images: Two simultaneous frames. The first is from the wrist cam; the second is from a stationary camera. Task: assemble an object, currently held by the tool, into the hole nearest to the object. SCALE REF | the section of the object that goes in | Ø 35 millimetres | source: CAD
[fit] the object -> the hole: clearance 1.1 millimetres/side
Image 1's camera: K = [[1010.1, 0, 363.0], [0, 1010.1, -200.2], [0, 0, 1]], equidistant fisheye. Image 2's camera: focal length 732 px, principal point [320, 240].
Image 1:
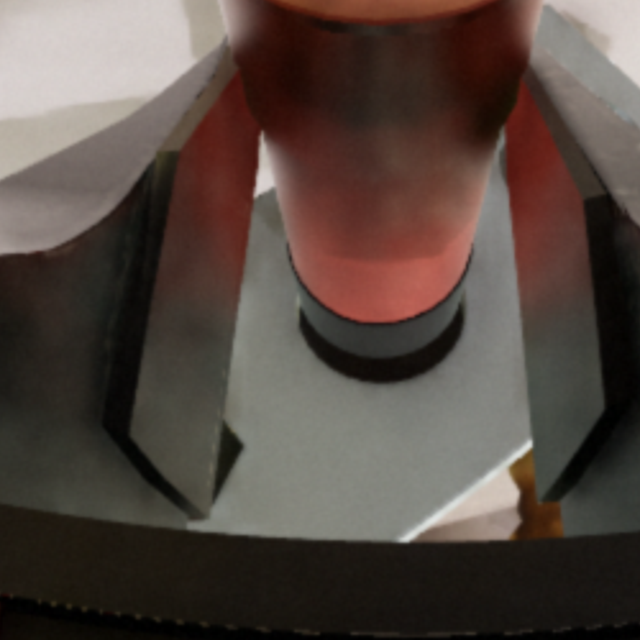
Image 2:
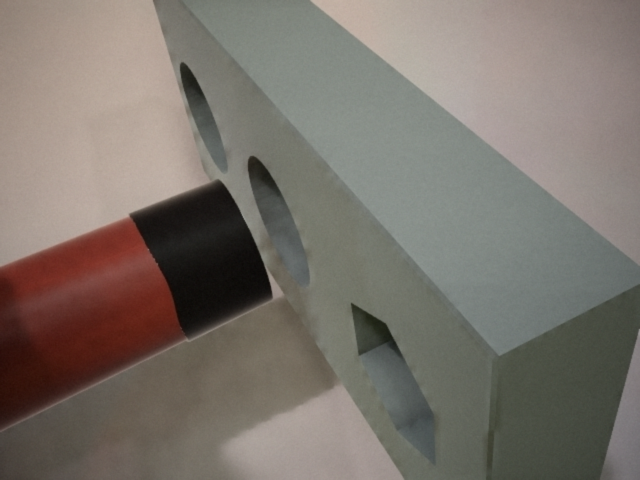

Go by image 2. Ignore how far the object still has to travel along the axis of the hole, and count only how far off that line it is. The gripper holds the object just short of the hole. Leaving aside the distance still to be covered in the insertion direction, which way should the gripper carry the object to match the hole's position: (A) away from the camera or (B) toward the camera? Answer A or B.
B
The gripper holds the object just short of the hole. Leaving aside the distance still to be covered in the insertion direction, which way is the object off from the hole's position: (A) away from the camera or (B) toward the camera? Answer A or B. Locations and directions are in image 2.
A
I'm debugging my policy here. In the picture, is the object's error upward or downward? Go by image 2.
Downward
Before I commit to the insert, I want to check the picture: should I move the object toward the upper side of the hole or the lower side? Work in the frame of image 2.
Move it toward the upper side in the picture.
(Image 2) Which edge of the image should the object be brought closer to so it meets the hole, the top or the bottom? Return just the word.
top
